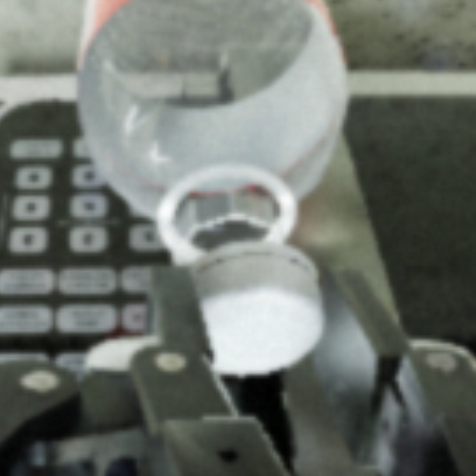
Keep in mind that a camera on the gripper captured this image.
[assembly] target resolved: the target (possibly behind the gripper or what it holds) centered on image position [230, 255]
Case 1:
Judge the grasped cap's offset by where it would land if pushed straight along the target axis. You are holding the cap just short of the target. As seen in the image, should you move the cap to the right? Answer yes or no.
No
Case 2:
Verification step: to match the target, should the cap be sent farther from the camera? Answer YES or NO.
NO
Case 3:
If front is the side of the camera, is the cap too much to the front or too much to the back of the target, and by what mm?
Too much to the back, 3 mm.
